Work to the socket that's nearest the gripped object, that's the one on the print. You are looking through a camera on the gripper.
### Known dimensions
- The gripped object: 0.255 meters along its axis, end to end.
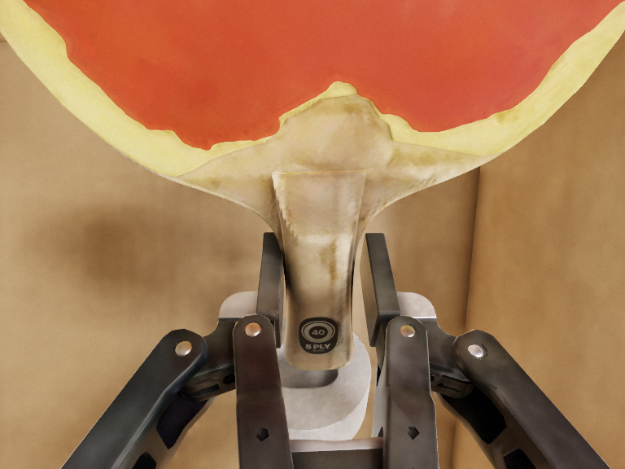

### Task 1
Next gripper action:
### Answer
Tilt the gripped object's back end 5 deg away from the camera, pivoting on its leading end. Shift the gripped object 6.8 mm left and 0.6 mm away from the camera. Then guide it straight in.

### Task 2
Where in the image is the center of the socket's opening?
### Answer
(304, 364)

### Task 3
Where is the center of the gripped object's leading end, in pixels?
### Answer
(318, 348)

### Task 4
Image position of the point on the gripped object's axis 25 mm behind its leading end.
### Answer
(320, 316)

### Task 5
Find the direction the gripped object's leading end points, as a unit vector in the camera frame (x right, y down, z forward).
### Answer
[-0.01, 0.73, 0.68]

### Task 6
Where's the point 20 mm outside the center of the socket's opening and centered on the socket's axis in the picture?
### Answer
(304, 339)

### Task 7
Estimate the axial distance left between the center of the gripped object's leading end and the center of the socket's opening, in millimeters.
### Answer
14.5 mm

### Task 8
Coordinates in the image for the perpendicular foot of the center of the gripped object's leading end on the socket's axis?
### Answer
(304, 346)

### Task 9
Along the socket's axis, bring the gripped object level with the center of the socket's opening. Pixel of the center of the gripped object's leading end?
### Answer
(318, 365)

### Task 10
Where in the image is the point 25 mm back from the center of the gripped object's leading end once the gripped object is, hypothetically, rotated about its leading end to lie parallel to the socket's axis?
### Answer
(319, 312)
